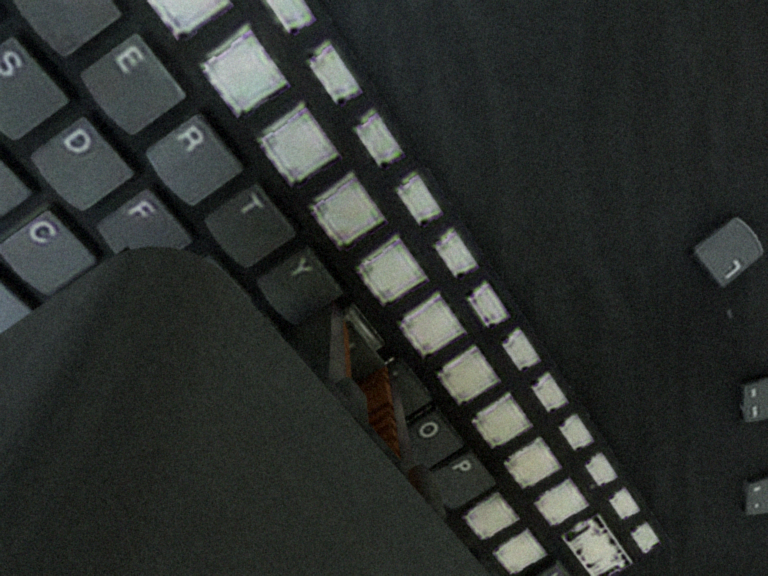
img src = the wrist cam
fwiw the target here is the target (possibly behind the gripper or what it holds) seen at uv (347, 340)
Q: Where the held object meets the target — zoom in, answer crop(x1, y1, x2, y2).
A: crop(250, 260, 400, 410)
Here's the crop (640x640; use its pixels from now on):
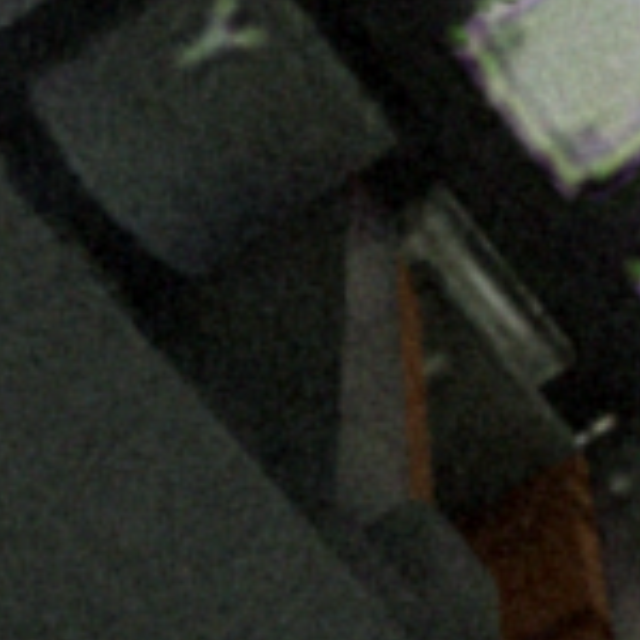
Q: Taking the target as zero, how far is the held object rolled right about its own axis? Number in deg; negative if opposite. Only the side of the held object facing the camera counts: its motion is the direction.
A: -1
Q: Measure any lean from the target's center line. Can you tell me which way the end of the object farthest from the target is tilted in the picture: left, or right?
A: Left
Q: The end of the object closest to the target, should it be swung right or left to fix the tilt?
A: It should be swung left.
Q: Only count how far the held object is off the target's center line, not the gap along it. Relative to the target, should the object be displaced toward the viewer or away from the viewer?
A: Toward the viewer
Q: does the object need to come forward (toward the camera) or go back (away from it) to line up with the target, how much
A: forward, 2.9 mm
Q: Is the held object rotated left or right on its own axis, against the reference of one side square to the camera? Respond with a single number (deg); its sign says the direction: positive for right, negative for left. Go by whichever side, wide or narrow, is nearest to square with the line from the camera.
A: -33
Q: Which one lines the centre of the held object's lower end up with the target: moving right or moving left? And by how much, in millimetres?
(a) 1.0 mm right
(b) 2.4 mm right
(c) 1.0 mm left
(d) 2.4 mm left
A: b
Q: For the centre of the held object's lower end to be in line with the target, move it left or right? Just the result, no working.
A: right
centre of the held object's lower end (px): [393, 419]
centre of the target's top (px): [416, 342]
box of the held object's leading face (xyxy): [203, 254, 580, 575]
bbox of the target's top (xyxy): [250, 193, 578, 485]
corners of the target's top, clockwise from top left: [250, 325], [446, 193], [578, 359], [389, 485]
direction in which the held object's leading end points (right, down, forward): [-0.07, -0.46, 0.89]
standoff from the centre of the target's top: 2.6 mm
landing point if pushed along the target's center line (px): [387, 395]
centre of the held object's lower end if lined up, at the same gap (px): [423, 365]
